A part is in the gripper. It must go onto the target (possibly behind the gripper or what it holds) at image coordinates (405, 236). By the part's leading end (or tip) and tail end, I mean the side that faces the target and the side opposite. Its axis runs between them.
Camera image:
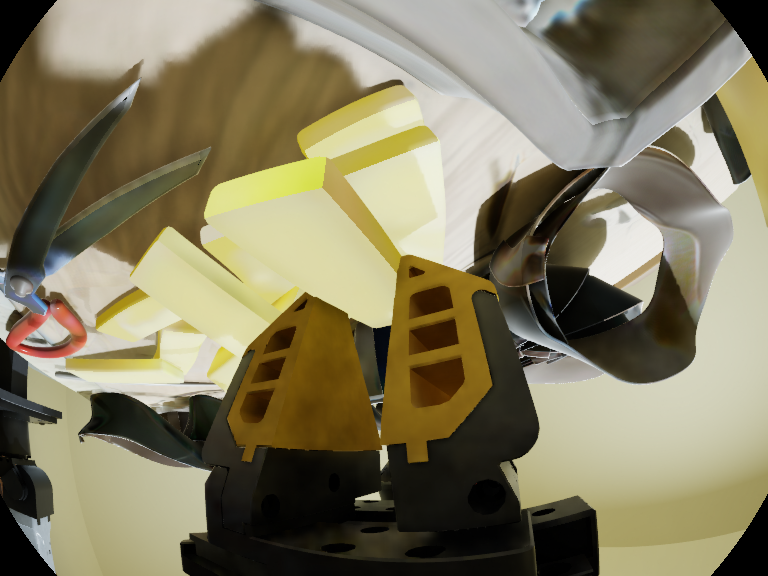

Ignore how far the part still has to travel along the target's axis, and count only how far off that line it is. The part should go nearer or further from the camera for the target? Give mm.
Further, 10.0 mm.

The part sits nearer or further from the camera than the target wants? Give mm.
Nearer, 10.0 mm.

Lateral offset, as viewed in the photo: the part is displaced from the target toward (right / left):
Left

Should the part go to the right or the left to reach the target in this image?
The right

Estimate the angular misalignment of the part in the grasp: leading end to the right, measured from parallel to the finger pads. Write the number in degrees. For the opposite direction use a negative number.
+1
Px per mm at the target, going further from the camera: 1.5
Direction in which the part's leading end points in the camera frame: [-0.13, -0.91, 0.40]
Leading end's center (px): [354, 258]

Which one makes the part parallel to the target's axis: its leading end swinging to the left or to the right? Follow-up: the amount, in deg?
Left, 10°
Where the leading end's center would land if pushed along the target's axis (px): [348, 240]
